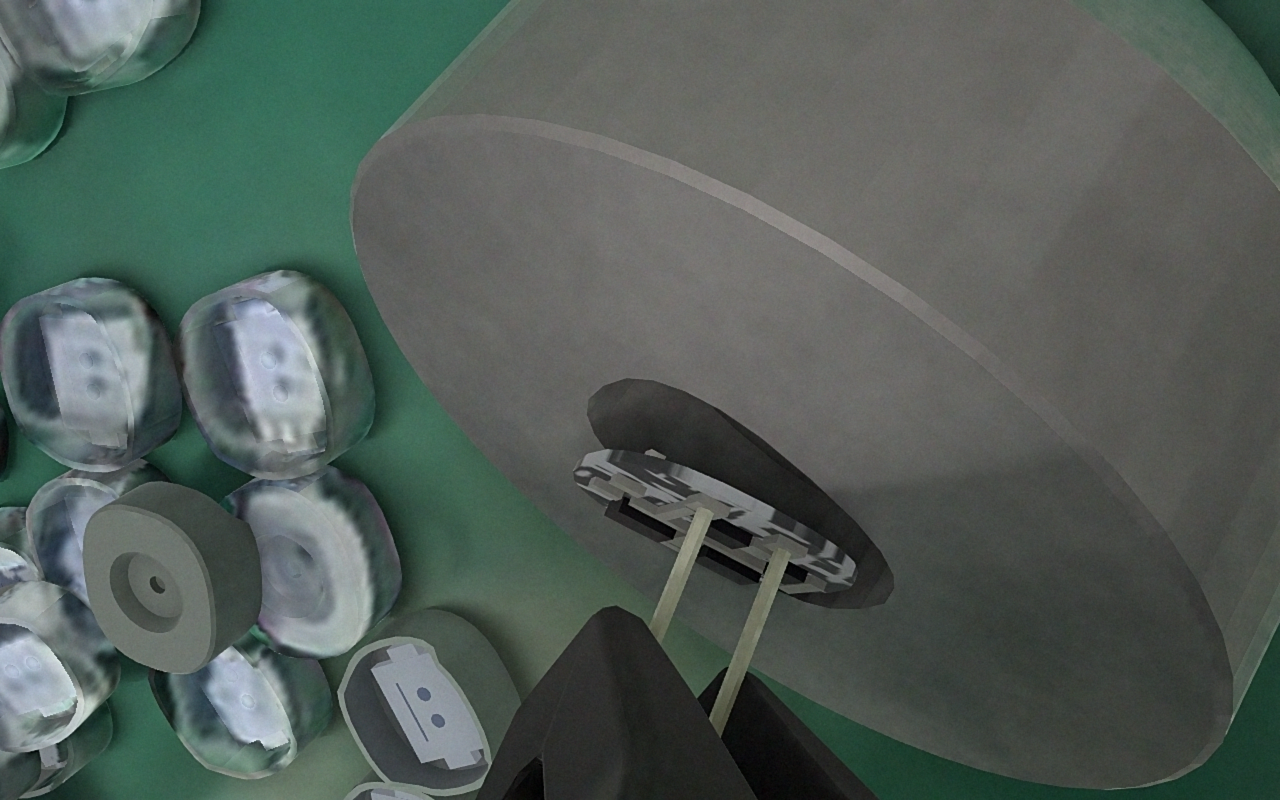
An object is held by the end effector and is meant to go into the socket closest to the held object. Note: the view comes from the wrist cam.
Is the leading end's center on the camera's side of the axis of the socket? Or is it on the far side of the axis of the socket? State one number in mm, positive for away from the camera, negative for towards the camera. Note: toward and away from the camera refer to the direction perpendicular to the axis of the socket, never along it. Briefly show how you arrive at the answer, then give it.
Leading end at (720, 505), socket at (734, 499)
Gap along the axis ≈ 1.8 mm
Pushed straight in, it lands at (731, 489)
Its miss has a component of 6.9 px towards the camera
Scale that way ≈ 4.08 px/mm
Offset = 6.9 / 4.08 = 1.7 mm
Answer: -1.7
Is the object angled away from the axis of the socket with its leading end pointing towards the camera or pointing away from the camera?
towards
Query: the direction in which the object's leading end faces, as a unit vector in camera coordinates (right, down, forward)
[0.38, -0.87, 0.31]
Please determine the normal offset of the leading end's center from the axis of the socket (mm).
1.8 mm
